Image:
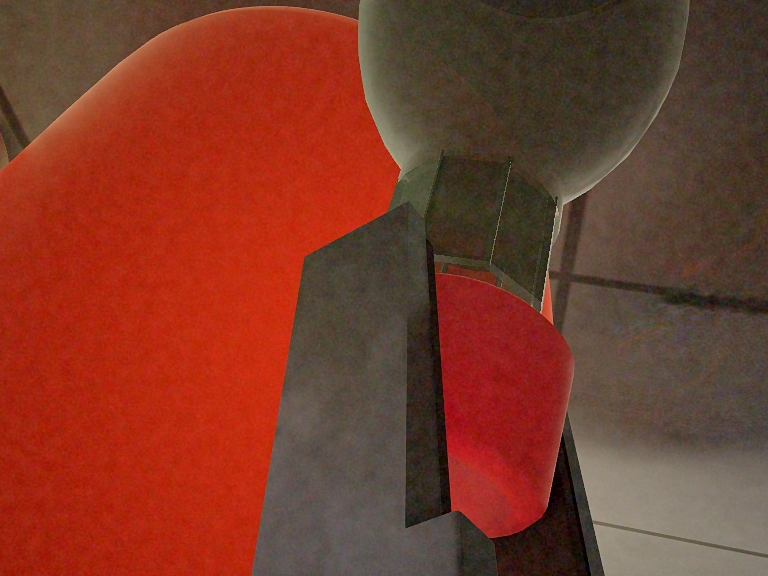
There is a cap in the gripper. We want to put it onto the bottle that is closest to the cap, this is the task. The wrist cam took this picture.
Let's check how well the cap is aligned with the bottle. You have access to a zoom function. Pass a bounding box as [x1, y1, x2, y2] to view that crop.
[320, 70, 700, 450]
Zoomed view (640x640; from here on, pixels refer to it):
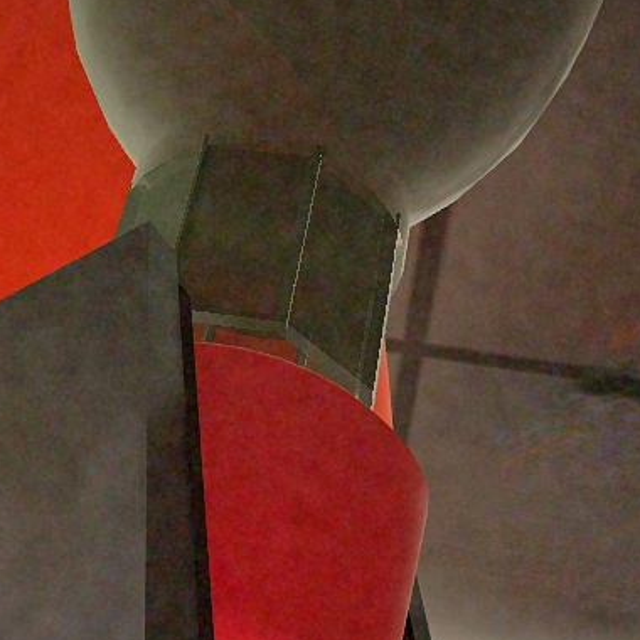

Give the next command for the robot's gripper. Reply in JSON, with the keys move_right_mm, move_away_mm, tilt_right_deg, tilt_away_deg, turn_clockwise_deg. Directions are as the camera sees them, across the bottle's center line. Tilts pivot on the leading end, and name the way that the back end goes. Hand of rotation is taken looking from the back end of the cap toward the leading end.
{"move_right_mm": -2.0, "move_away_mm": 0.2, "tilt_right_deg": 4, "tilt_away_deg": -1, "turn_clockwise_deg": 0}

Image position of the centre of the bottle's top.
[223, 407]

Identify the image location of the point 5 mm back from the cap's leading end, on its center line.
[223, 501]

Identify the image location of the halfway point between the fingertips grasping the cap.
[209, 450]

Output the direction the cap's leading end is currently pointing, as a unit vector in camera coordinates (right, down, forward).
[0.29, -0.77, 0.57]

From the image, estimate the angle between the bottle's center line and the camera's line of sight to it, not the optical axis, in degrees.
55

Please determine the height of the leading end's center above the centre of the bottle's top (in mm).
4

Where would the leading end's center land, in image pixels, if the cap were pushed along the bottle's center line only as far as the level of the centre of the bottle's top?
[247, 411]

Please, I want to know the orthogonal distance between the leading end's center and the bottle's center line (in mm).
2
